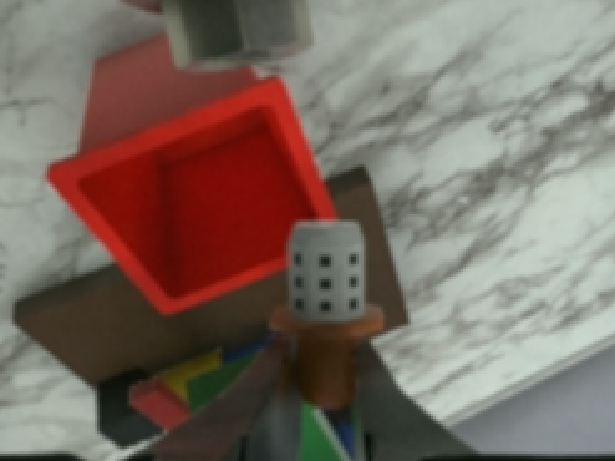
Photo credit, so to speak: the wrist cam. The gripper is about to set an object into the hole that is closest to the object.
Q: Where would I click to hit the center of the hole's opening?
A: (247, 61)

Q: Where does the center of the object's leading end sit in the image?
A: (326, 224)

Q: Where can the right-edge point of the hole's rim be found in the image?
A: (294, 53)

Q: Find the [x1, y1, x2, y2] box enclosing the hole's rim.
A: [199, 52, 294, 70]

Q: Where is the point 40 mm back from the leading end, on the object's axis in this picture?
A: (328, 391)

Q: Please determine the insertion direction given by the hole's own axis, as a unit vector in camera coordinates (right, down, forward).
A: [-0.17, -0.94, -0.29]

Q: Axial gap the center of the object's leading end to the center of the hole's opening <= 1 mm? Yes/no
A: No

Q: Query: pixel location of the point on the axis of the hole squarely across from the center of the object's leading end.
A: (284, 237)

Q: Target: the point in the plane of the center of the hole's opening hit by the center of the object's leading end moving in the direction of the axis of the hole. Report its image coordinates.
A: (294, 55)

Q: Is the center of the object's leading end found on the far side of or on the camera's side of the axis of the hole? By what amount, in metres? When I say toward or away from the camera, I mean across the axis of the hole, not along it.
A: Unclear from this view: somewhere between 0.0010 m to the far side and 0.0240 m to the far side. A closer look or another angle would help.

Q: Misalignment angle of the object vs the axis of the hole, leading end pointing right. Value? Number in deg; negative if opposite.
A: 10

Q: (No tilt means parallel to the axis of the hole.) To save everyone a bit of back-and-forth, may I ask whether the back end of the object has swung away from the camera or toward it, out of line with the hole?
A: Toward

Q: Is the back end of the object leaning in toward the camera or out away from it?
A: toward

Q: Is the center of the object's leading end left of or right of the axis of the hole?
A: Right

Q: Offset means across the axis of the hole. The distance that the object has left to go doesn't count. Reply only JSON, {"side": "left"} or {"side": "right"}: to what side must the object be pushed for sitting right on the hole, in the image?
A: {"side": "left"}
